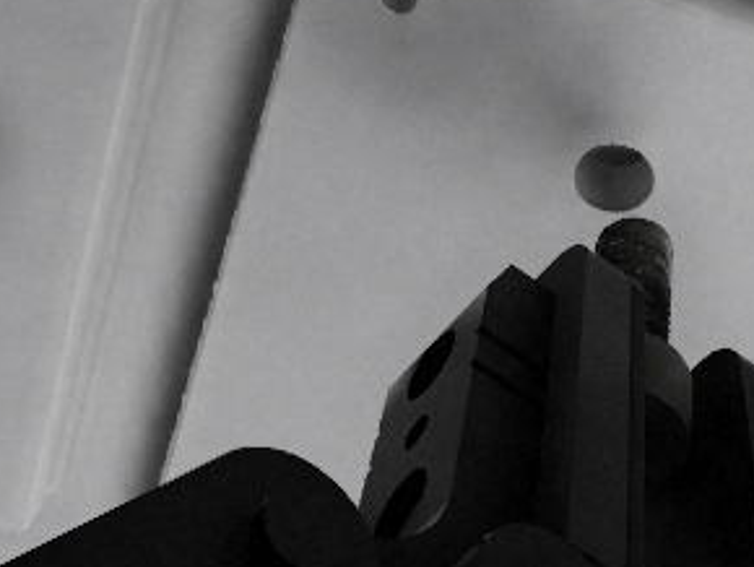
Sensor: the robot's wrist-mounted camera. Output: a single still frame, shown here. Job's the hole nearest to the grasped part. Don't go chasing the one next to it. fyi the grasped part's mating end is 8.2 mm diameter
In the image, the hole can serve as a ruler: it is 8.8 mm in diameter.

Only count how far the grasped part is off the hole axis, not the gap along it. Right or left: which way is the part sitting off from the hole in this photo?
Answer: right
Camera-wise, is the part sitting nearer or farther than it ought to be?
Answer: farther
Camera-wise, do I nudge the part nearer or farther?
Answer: nearer
